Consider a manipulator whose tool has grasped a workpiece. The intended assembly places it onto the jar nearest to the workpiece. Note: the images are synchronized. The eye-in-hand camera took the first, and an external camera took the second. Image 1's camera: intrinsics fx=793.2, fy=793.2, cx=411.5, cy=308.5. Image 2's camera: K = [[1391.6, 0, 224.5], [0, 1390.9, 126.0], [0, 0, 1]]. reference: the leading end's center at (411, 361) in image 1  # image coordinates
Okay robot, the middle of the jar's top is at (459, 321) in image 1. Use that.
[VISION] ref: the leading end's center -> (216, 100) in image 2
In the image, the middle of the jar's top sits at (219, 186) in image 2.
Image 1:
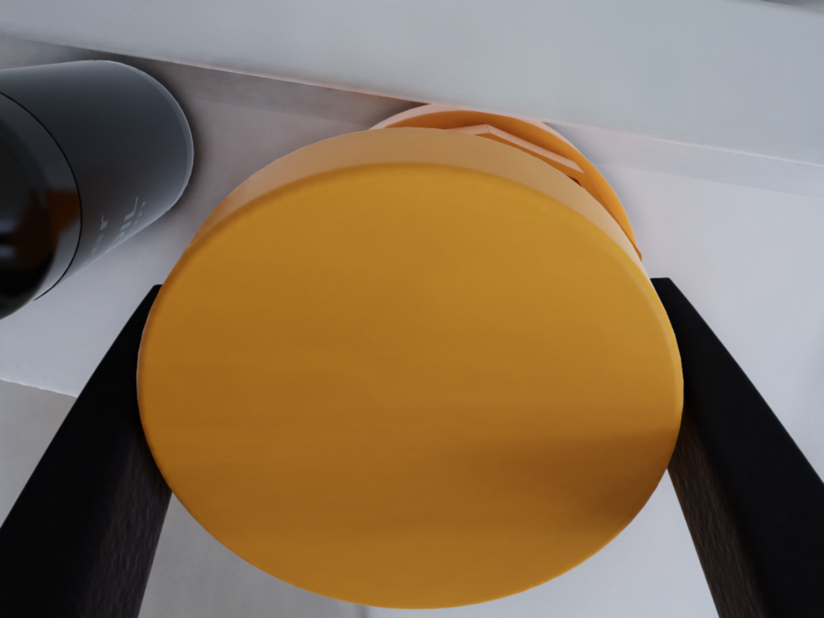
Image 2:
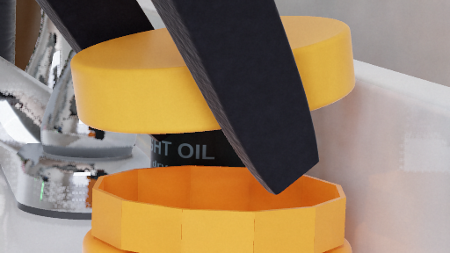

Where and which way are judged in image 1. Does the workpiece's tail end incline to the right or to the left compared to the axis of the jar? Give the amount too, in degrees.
Right, 1°
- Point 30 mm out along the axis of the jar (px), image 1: (460, 394)
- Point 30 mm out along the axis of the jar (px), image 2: (224, 72)
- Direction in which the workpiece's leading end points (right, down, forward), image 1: [0.03, -0.49, 0.87]
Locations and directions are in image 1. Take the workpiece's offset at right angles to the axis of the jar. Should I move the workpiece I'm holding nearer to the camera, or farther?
I should move it farther.
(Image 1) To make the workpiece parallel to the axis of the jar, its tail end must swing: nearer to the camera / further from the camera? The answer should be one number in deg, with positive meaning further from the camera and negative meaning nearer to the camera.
-10
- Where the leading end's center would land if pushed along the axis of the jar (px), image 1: (417, 313)
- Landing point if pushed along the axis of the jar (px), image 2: (213, 181)
